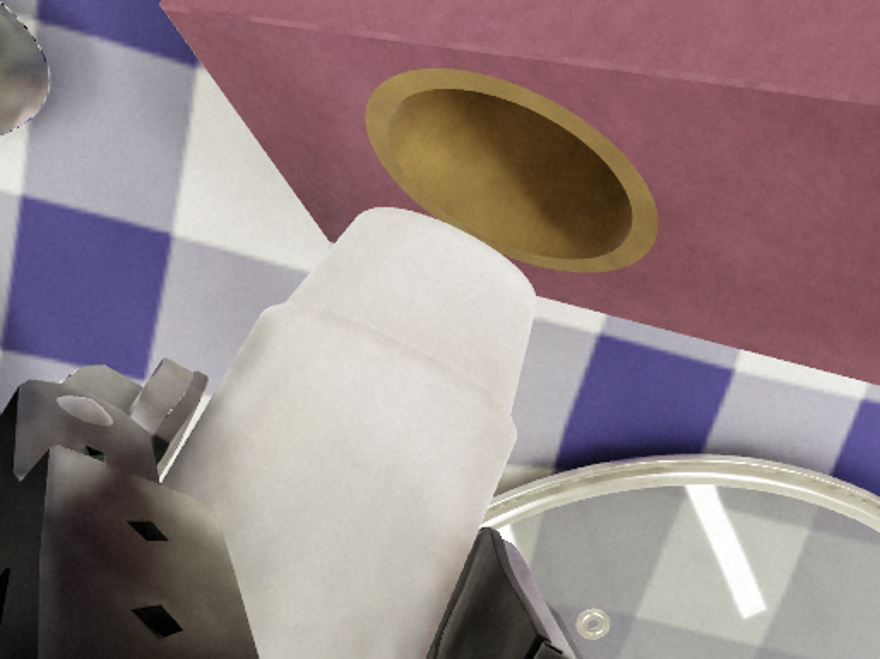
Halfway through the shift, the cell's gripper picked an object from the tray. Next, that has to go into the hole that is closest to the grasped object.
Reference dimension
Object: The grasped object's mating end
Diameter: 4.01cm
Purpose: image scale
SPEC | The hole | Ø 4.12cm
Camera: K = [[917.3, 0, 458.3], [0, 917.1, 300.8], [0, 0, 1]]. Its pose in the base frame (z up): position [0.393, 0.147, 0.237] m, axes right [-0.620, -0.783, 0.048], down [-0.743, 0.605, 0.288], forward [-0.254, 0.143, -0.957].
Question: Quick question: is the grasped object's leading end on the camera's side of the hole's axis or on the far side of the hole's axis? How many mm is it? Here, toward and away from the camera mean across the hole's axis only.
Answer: 3.3 mm to the camera's side
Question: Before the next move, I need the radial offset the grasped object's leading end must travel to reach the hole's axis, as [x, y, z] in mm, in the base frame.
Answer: [-3.4, 0.6, -2.3]
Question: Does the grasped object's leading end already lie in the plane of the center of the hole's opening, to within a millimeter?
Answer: No
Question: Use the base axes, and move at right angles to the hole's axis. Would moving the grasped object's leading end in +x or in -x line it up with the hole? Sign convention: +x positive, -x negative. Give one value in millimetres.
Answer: -3.4
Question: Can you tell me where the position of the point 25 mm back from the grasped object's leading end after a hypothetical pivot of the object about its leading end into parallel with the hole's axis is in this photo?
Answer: [374, 401]
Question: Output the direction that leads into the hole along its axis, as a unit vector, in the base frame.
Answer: [0.26, -0.78, -0.57]
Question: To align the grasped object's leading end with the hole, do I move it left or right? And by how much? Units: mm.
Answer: 2.4 mm right
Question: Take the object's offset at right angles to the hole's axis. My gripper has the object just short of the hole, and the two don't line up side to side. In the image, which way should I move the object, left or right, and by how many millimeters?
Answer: Right, 2.4 mm
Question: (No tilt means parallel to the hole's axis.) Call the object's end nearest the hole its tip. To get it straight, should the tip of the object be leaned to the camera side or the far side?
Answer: Lean it 8° to the far side.
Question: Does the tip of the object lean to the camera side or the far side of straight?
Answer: It leans to the camera side, by 8°.
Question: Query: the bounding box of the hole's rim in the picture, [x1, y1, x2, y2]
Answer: [388, 88, 631, 258]
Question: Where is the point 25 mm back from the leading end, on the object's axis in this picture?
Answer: [374, 406]
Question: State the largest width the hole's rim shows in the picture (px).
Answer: 266
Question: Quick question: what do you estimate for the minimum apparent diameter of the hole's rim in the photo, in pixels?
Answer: 133
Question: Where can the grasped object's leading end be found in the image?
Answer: [451, 252]
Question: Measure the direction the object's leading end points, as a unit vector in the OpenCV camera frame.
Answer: [0.43, -0.87, 0.24]
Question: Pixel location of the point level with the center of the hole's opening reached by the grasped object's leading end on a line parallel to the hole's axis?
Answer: [497, 165]
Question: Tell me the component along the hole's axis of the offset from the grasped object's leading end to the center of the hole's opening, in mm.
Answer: 16.4
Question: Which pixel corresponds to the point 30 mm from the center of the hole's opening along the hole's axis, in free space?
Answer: [422, 345]
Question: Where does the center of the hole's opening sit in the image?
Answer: [506, 182]
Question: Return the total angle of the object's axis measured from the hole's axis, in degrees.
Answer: 8
